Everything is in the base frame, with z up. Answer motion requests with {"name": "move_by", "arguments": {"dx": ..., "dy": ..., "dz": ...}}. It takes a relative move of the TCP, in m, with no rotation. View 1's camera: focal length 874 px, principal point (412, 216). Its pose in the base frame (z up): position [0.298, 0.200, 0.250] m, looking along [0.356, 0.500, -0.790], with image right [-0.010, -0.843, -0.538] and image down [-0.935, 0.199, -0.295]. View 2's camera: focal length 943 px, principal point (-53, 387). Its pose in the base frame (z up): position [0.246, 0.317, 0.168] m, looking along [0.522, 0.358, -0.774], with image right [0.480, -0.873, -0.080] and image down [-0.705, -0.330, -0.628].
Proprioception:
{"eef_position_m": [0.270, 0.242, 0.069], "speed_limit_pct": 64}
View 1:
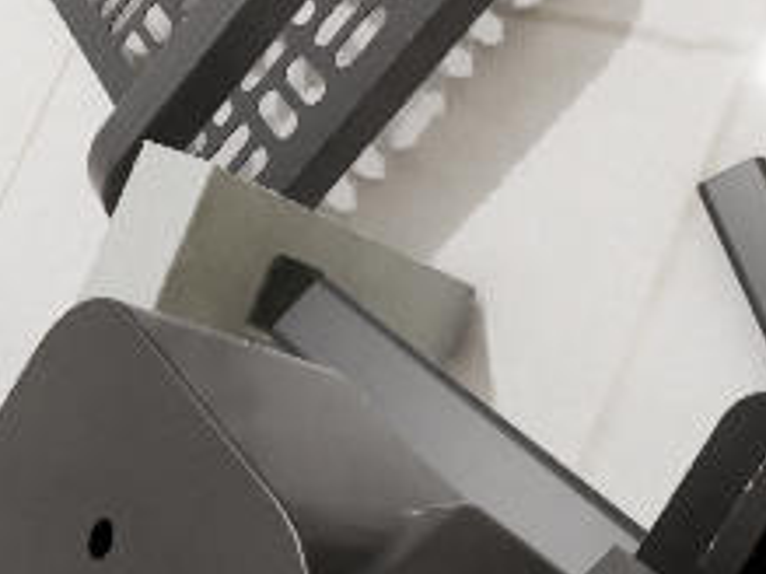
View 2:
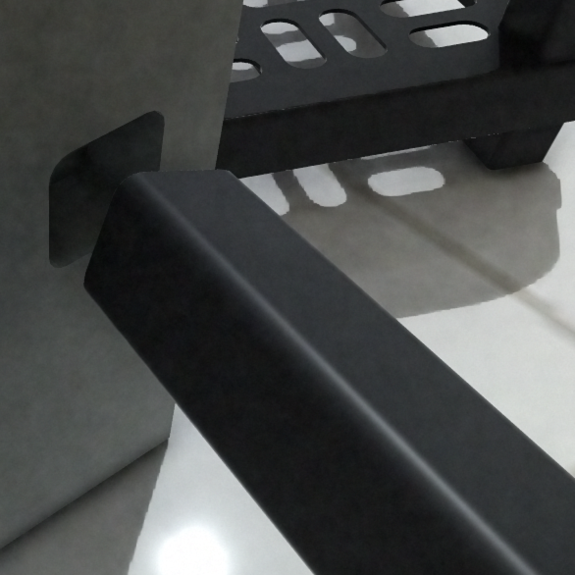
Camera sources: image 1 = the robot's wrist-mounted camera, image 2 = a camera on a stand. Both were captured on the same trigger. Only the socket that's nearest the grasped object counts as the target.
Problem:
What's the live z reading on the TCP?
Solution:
0.069
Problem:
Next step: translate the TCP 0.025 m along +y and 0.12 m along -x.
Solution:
{"name": "move_by", "arguments": {"dx": -0.120, "dy": 0.025, "dz": 0.000}}
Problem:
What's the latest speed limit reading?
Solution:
64%
